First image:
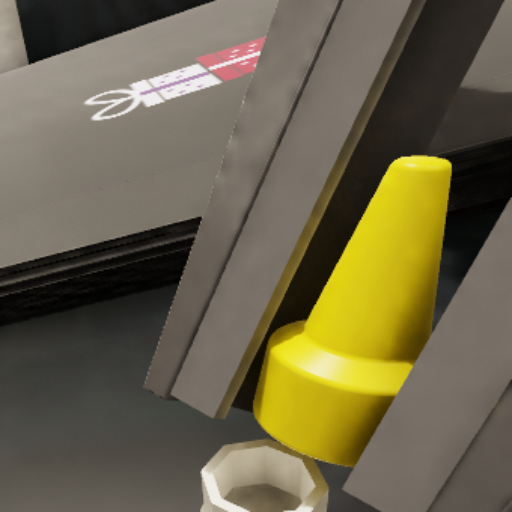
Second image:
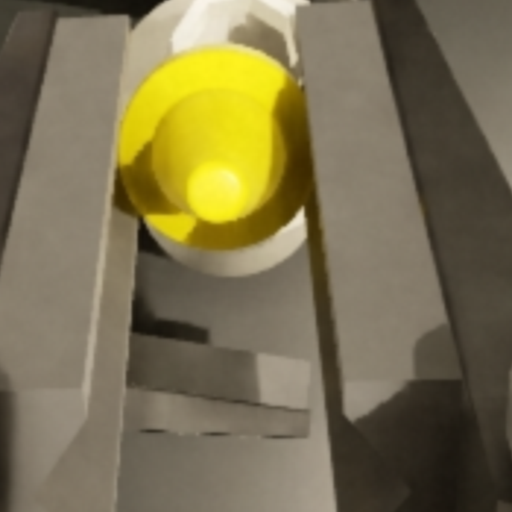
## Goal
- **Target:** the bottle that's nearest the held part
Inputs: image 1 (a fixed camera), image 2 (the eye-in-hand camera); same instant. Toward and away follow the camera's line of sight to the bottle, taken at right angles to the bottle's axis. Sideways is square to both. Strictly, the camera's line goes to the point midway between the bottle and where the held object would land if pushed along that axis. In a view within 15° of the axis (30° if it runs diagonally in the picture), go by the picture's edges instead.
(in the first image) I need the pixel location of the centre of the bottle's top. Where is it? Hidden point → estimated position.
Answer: (261, 478)

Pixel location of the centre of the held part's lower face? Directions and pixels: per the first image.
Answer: (334, 424)

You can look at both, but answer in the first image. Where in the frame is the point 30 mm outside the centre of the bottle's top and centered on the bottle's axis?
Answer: (261, 297)

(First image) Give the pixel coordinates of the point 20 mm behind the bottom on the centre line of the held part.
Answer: (381, 284)

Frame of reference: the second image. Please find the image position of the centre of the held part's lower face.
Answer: (218, 136)

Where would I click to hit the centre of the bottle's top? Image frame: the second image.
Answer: (240, 48)

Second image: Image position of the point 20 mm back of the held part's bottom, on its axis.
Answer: (217, 166)

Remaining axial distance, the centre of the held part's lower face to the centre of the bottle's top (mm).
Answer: 4.5 mm

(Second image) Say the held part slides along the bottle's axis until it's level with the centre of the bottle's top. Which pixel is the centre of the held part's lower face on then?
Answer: (218, 143)

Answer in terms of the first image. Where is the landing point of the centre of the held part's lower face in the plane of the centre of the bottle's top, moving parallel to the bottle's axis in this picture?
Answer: (332, 448)

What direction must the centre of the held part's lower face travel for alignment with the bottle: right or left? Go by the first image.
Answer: Left

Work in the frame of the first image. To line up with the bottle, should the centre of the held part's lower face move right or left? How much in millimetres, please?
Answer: 8.1 mm left

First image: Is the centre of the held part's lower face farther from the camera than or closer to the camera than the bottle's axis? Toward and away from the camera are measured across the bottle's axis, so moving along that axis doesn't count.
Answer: Farther

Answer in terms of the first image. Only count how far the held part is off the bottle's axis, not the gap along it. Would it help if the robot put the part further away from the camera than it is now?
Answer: No

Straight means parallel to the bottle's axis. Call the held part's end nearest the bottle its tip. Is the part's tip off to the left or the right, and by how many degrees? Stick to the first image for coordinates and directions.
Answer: The left, 10.0°

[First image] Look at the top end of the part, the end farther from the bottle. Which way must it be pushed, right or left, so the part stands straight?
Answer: Left

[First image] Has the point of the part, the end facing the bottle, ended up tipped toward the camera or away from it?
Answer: Toward the camera

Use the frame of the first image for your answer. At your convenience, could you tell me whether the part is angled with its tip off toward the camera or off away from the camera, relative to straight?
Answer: Toward

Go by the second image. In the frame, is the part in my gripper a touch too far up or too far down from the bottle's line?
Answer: down

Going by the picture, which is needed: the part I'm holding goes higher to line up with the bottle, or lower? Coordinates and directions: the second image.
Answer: higher
